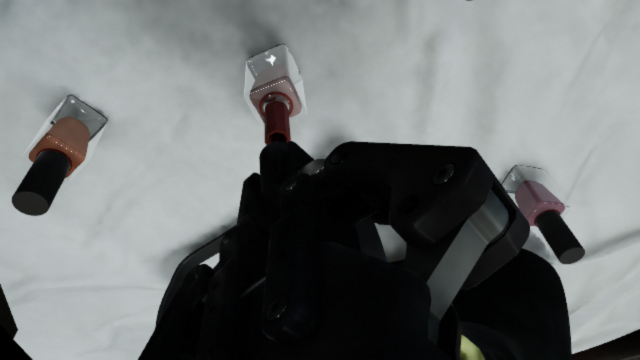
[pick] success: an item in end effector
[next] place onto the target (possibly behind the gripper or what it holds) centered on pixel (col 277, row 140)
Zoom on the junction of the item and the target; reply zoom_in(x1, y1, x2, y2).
zoom_in(230, 100, 330, 200)
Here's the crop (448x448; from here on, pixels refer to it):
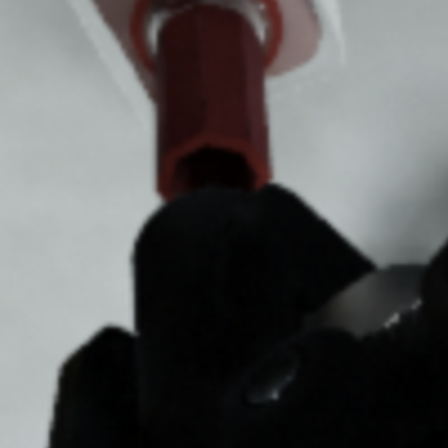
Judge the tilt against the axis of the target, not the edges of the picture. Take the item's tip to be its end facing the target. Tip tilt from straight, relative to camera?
8° away from the camera.
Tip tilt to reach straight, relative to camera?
8° toward the camera.
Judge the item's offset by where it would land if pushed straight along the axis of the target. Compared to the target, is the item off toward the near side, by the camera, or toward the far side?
Toward the near side, 2.7 mm.
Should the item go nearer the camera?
No
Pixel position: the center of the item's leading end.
(215, 260)
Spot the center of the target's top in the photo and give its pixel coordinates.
(214, 182)
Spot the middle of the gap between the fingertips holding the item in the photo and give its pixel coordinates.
(242, 333)
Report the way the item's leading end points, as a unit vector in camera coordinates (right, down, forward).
[-0.14, -0.52, 0.84]
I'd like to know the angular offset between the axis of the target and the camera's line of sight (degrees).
35
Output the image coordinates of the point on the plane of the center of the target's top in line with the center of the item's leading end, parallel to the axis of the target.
(210, 161)
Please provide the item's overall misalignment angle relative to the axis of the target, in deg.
8
